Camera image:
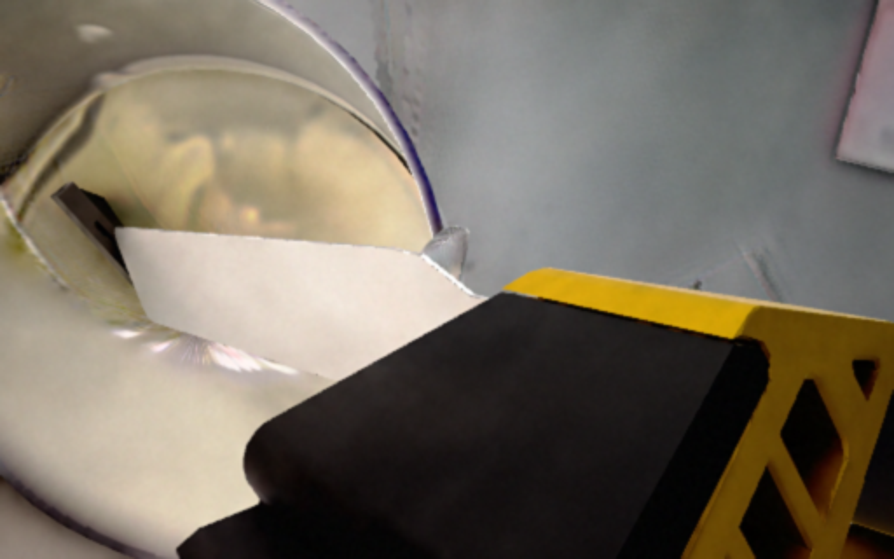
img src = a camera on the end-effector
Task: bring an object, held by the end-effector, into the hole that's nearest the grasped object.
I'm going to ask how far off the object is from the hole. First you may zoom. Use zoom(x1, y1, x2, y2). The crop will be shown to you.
zoom(20, 130, 290, 400)
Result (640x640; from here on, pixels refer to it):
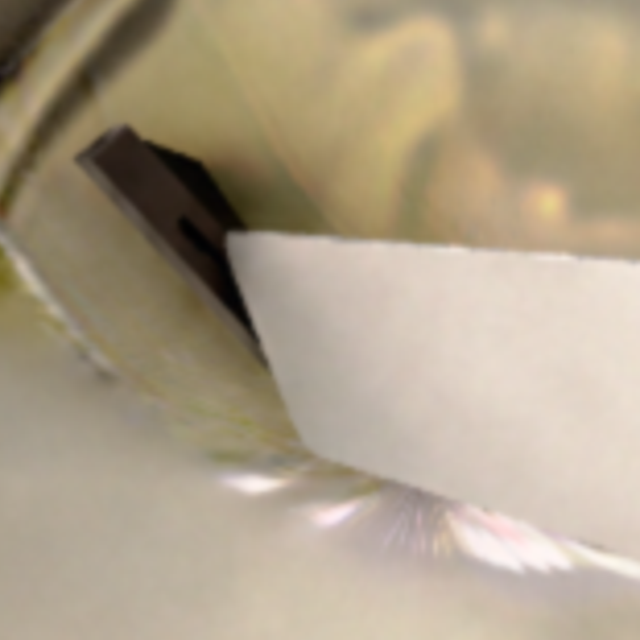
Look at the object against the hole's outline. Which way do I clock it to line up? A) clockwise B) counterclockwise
B
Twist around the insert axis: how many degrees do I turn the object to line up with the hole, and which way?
20°, counterclockwise
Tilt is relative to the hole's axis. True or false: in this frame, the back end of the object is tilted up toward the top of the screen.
False
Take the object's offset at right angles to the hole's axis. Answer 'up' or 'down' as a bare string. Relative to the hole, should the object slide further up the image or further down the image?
up
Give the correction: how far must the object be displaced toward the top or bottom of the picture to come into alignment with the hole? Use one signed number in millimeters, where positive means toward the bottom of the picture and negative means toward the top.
-4.7 mm
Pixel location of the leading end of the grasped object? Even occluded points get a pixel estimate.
[262, 341]
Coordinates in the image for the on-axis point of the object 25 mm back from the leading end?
[310, 351]
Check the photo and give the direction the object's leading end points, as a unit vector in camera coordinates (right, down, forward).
[-0.55, -0.07, 0.83]
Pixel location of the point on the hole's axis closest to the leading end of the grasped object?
[271, 312]
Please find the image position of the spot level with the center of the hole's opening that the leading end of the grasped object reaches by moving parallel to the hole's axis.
[254, 339]
